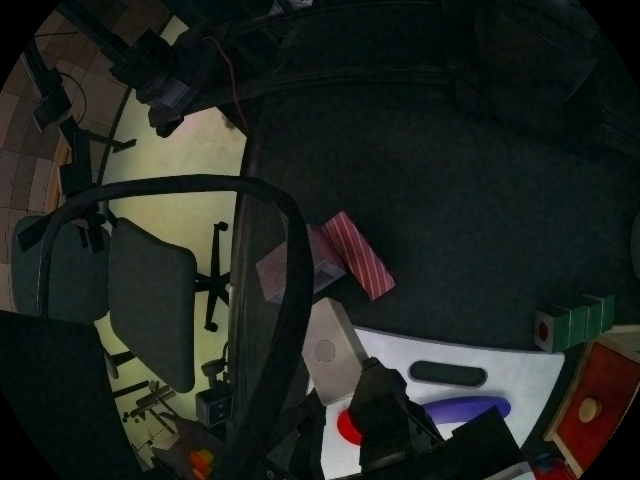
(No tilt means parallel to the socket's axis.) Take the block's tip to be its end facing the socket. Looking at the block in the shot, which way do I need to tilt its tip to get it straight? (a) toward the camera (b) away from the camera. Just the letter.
a

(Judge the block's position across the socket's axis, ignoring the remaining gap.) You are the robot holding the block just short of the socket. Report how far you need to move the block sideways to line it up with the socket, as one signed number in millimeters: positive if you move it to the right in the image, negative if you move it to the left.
+2.6 mm
